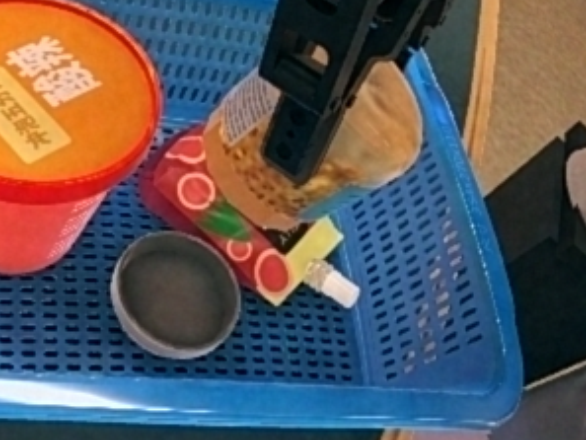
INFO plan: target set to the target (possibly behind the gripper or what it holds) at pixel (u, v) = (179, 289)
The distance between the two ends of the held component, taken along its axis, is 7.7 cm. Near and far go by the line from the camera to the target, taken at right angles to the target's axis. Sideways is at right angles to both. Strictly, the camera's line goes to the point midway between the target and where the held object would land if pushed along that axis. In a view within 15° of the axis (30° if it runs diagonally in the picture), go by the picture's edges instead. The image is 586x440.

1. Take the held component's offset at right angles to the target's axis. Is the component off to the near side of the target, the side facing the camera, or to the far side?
far
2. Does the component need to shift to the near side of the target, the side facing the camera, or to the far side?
near
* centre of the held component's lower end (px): (260, 166)
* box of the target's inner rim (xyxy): [120, 235, 236, 346]
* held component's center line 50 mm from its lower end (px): (332, 114)
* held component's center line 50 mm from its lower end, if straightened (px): (305, 99)
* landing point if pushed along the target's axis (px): (204, 246)
